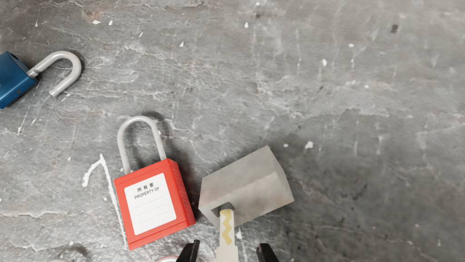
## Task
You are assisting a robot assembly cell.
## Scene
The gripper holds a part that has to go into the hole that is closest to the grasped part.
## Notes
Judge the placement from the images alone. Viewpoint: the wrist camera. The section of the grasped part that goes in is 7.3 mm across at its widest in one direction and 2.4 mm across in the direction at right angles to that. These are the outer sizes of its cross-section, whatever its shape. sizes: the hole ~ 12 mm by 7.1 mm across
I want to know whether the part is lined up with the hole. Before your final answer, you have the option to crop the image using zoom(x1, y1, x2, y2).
zoom(190, 162, 290, 262)
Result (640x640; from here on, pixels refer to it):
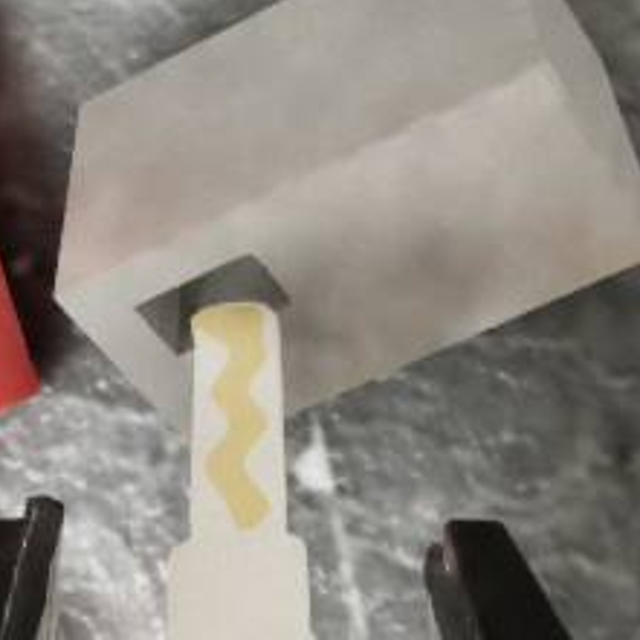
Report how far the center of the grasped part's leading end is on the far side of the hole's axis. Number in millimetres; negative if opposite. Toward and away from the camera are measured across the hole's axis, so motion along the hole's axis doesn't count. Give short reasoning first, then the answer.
Leading end at [234, 311], hole at [213, 305]
Gap along the axis ≈ 1.3 mm
Pushed straight in, it lands at [234, 299]
Its miss has a component of 5.8 px to the near side
Scale that way ≈ 8.54 px/mm
Offset = 5.8 / 8.54 = 0.7 mm
So: -0.7
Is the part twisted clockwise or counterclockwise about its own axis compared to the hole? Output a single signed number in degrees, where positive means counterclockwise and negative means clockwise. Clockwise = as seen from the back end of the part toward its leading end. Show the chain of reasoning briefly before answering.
Across its leading end, its midline runs from [193, 314] to [275, 307]
Matched to the hole, that would run from [200, 327] to [269, 294]
So it's rolled about 27° clockwise
So: -27
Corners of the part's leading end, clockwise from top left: [192, 303], [274, 297], [276, 318], [195, 324]
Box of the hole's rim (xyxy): [132, 250, 294, 356]
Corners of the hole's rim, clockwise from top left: [132, 307], [251, 250], [294, 302], [177, 356]
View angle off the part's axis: 45°
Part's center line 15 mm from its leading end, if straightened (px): [235, 463]
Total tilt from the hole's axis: 2°
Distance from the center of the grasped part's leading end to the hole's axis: 1.9 mm
